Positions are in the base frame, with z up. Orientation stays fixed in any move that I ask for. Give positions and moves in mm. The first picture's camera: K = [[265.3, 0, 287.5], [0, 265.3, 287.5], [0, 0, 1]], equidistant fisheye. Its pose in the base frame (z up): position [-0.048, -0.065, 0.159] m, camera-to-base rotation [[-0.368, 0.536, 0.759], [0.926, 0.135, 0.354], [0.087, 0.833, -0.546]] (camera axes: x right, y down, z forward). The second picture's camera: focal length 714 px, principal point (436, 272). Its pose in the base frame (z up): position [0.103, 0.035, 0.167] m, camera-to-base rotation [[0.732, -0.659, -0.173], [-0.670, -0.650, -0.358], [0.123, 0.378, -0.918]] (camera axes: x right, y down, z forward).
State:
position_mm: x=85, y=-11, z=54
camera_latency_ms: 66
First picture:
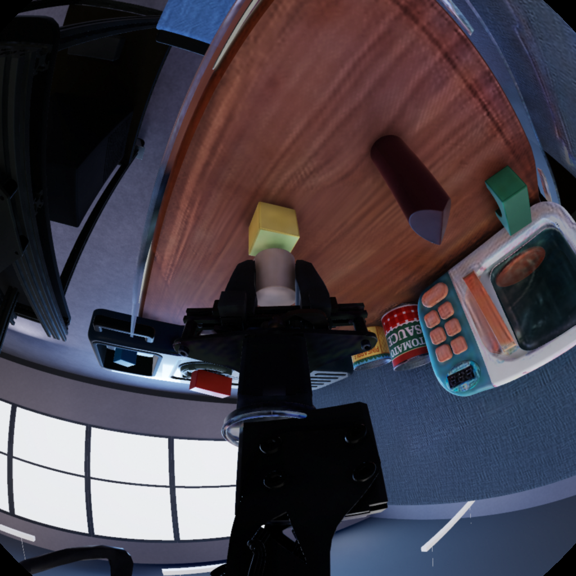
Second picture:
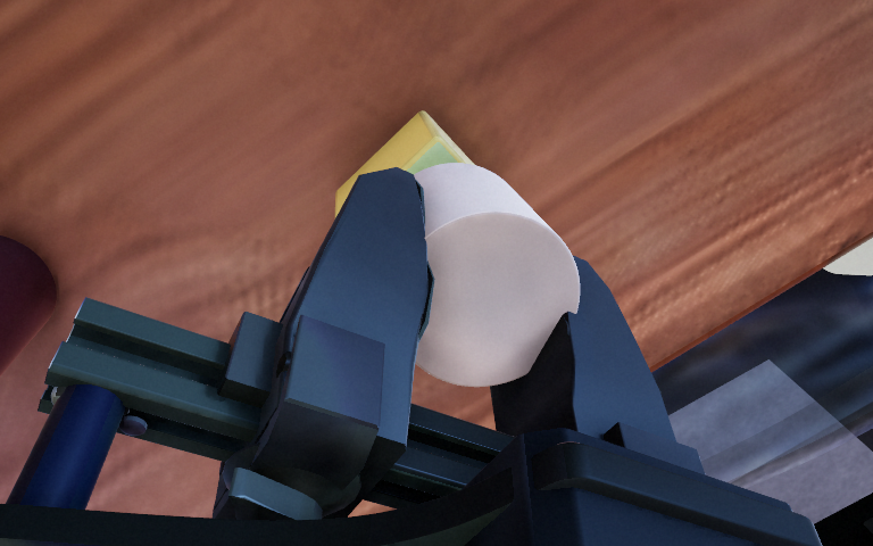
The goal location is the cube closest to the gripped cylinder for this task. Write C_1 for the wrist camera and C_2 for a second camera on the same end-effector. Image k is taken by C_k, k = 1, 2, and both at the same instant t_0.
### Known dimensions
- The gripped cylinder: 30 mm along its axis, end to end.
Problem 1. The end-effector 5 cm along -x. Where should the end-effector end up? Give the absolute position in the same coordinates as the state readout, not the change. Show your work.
Now at x=85, y=-11, z=54
Move by x=-50, y=0, z=0
x: 85 - 50 = 35
y: -11 + 0 = -11
z: 54 + 0 = 54
=> x=35, y=-11, z=54
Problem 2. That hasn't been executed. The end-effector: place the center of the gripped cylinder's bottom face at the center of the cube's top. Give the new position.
x=81, y=-12, z=43
